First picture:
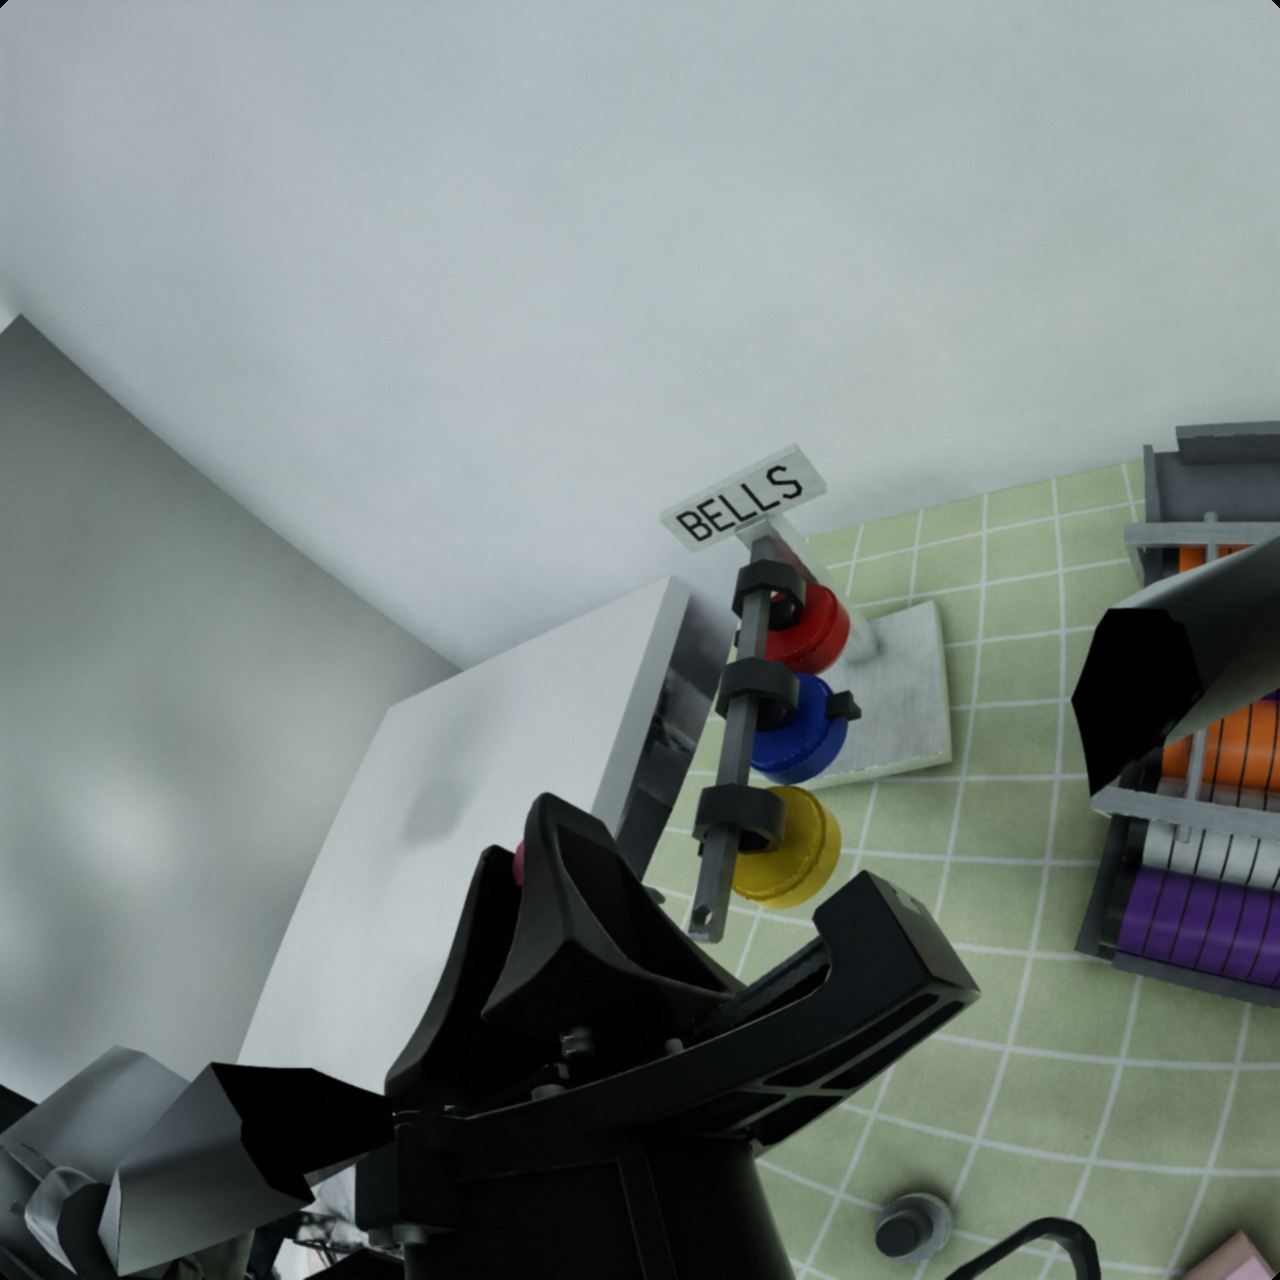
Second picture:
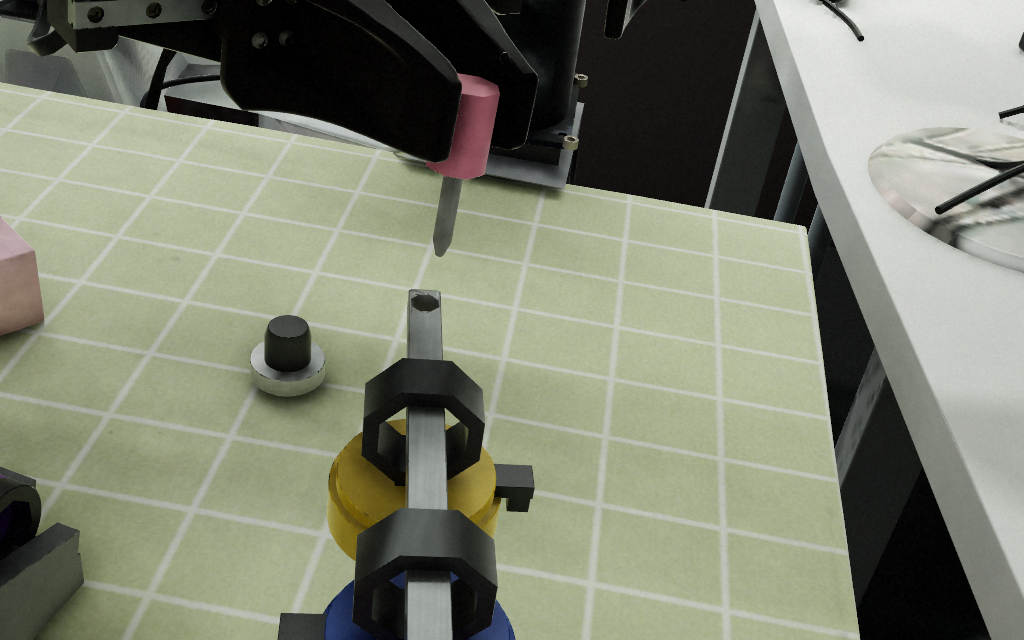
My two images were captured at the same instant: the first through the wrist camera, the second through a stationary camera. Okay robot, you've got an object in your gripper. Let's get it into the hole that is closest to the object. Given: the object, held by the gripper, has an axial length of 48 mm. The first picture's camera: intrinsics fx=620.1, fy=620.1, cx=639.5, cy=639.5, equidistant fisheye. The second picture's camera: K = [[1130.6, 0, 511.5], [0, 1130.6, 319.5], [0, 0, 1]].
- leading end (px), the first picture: (663,900)
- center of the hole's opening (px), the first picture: (701,915)
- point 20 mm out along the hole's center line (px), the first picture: (660,896)
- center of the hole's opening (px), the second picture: (424,302)
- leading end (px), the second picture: (439,255)
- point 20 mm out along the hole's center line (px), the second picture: (431,241)
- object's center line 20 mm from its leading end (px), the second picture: (451,187)
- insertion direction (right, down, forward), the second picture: [-0.13, 0.81, 0.58]
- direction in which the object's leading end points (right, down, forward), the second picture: [-0.19, 0.85, 0.49]
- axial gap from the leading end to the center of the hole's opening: 16 mm
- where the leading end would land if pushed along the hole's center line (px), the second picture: (434,304)
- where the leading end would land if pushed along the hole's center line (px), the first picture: (695,914)
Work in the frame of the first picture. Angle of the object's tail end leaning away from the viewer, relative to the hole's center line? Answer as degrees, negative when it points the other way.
2
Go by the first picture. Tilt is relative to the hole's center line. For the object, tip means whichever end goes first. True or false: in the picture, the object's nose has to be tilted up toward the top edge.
False
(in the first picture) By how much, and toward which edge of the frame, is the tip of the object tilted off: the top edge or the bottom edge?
6° toward the top edge
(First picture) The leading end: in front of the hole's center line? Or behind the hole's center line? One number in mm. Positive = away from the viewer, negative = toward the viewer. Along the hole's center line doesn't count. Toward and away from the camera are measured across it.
2
